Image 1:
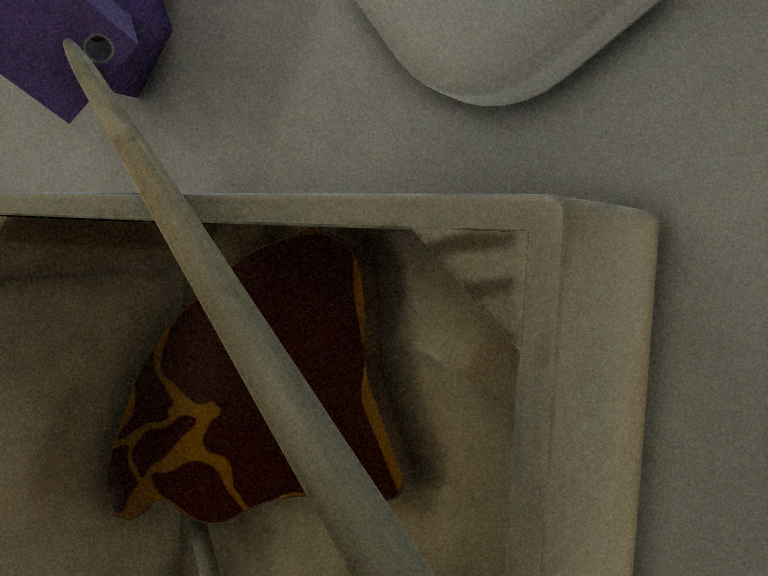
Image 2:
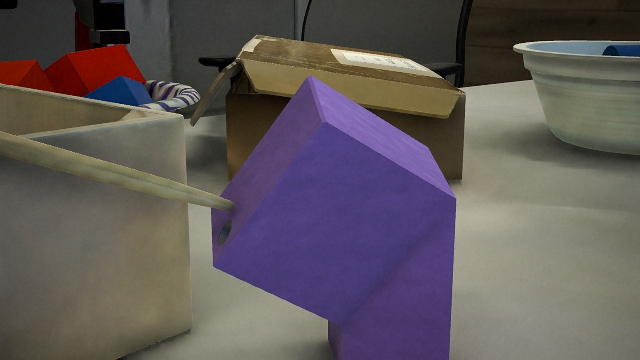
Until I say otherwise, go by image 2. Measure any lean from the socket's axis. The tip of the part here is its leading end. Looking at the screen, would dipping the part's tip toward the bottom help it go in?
Yes
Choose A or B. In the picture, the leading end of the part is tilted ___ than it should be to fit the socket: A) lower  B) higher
B
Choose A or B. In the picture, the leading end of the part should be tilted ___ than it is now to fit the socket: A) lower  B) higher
A
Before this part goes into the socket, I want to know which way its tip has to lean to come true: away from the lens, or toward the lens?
Away from the lens
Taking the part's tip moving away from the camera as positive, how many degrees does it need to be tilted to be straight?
2°
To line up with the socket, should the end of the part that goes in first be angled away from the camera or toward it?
away
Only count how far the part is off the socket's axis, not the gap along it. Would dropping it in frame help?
Yes
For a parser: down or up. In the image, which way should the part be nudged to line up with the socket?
down
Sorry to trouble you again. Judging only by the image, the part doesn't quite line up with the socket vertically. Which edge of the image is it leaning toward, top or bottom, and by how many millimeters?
Top, 6.3 mm
